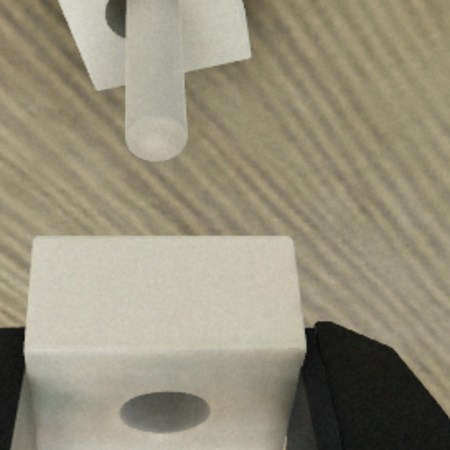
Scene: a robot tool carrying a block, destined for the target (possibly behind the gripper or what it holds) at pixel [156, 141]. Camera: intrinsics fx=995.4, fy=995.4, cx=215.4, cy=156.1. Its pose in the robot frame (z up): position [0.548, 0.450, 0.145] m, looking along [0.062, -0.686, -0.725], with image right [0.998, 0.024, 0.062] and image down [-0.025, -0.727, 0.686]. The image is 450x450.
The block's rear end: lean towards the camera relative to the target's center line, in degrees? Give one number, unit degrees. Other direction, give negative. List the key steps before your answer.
Leading end at (161, 301)
10 mm back along its center line: (163, 374)
If it were straight, that would be at (163, 369)
The difference has a component of 5.2 px away from the camera
At about 4.93 px/mm, that's 5.2 / 4.93 = 1.1 mm
Its rear end leans asin(1.1 / 10) = 6° that way, so its leading end points towards the camera
Answer: -6
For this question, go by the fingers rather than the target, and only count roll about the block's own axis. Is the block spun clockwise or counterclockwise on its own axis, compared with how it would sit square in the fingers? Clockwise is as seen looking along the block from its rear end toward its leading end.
clockwise
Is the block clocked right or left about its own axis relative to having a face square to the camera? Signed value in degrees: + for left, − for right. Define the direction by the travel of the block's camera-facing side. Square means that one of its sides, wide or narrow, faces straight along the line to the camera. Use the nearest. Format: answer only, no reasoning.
-2
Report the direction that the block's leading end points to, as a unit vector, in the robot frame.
[0.01, 0.11, -0.99]
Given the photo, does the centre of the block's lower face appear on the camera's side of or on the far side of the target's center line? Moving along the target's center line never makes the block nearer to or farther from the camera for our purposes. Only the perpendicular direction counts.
camera's side
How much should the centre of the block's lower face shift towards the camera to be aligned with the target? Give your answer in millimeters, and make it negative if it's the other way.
-0.8
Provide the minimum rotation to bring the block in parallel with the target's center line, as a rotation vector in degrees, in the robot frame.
[-6, 0, 0]
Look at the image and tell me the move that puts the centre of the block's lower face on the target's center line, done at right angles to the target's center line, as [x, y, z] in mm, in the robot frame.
[0.0, -0.8, 0.0]
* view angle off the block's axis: 58 degrees
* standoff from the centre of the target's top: 30.4 mm
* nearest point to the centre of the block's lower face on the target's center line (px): (161, 305)
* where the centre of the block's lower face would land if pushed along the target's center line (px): (157, 137)
